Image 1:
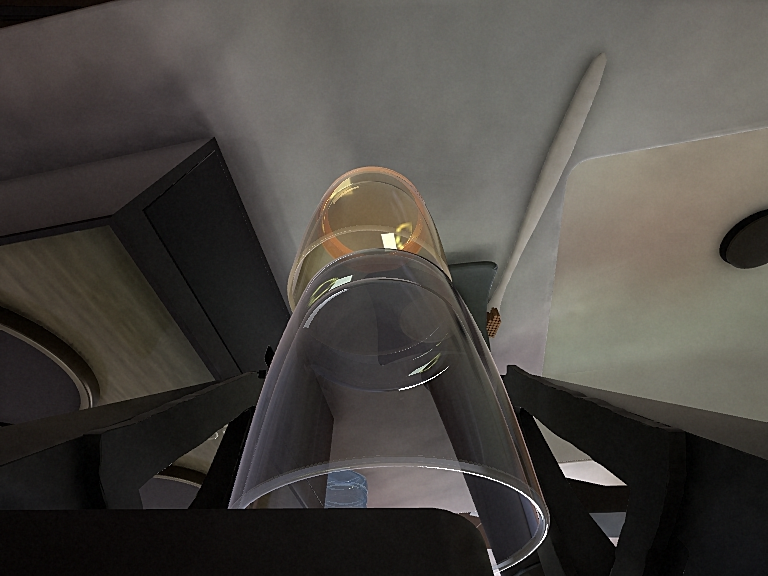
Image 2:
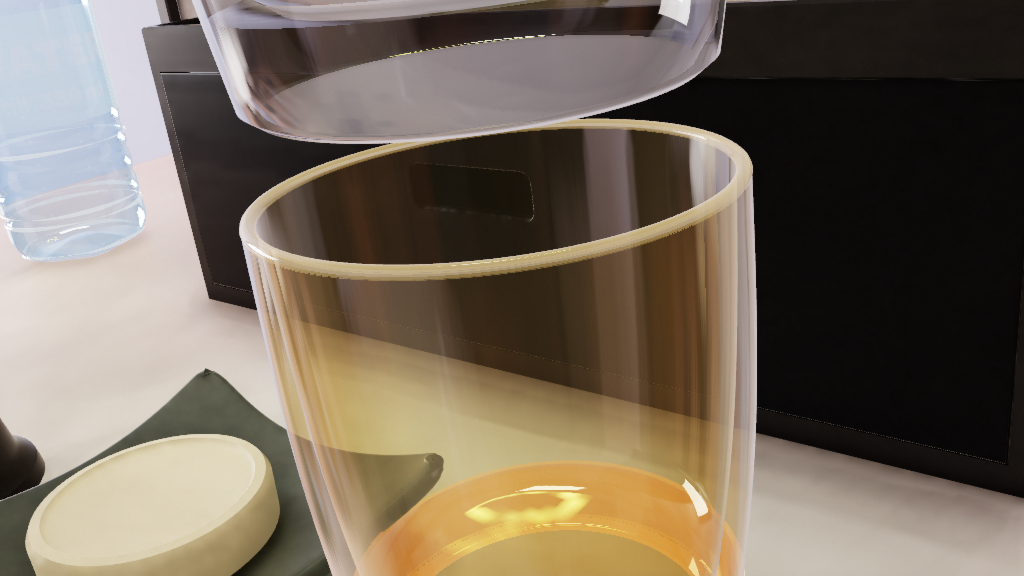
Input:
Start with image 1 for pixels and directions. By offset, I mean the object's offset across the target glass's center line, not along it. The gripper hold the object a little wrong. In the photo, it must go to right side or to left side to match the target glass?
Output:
Left side
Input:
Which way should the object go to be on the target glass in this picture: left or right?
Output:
left
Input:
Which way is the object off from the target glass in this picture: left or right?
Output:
right
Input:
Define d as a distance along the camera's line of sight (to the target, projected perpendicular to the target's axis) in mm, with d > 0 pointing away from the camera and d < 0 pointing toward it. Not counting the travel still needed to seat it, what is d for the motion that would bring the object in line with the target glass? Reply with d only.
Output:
4.6
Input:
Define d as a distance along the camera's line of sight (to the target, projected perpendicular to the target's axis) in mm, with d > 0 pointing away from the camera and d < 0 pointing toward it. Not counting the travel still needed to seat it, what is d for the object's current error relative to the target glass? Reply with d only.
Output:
-4.6
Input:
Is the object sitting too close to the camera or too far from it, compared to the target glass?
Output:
Too close
